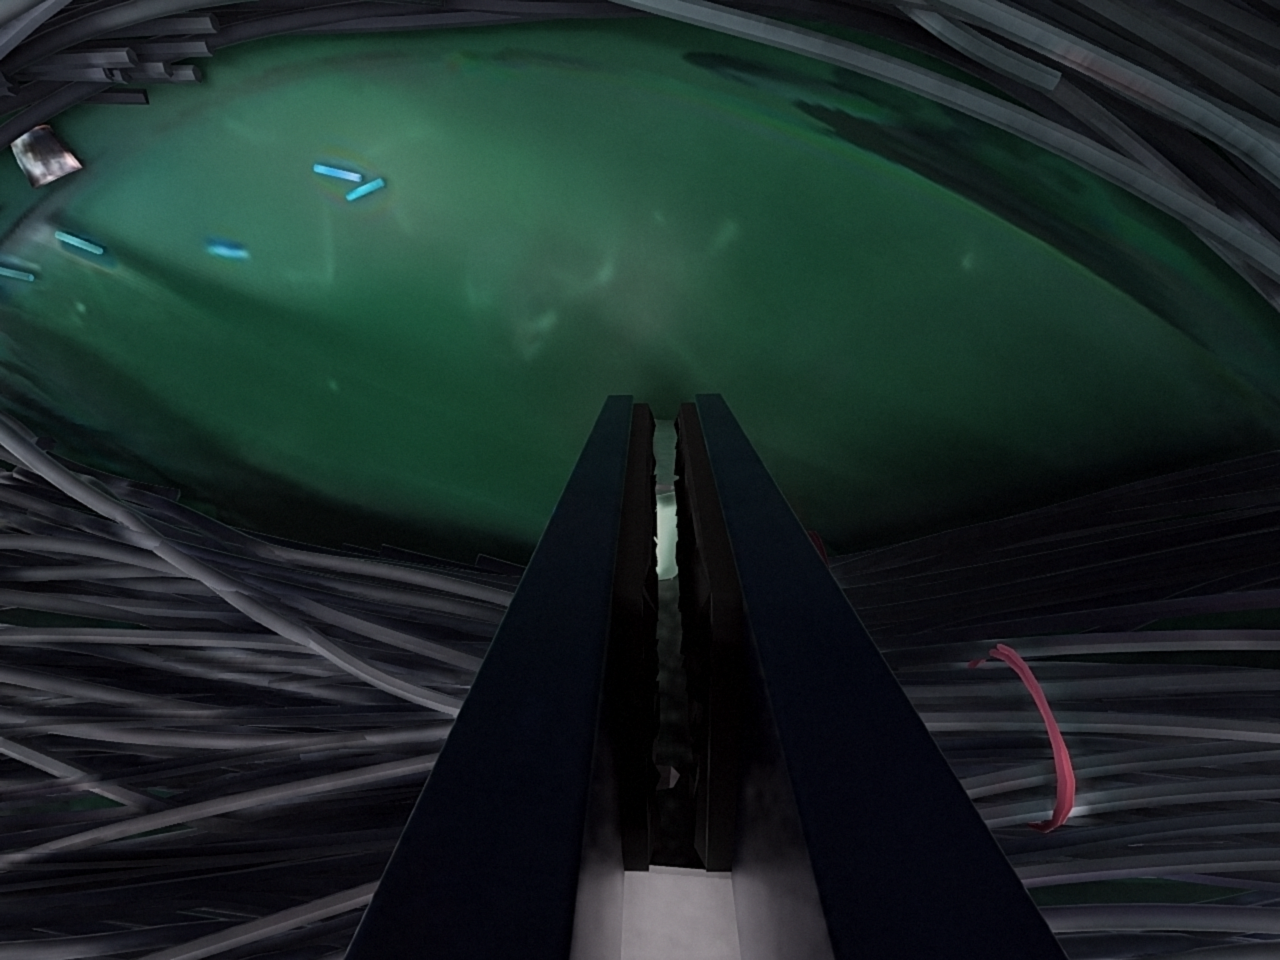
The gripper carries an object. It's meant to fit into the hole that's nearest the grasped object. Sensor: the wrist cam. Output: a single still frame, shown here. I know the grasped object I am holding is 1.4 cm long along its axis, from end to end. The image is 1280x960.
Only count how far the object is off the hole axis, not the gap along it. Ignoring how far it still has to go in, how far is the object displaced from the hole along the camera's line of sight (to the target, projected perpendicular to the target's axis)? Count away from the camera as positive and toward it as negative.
-2.0 mm

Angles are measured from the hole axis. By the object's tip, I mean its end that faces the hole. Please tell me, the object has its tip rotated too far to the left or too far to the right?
Too far to the right.

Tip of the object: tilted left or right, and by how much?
Right by 3°

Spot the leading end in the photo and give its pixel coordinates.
(664, 581)

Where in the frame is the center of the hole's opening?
(660, 575)

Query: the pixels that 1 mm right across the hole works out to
6.5

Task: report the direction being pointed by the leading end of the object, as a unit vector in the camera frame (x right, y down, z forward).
[0.00, 0.95, 0.32]

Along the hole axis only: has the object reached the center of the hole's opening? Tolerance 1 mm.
yes

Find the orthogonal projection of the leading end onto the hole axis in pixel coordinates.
(660, 575)

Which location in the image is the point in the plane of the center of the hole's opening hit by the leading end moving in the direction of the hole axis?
(664, 582)

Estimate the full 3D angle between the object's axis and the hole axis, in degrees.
3 degrees
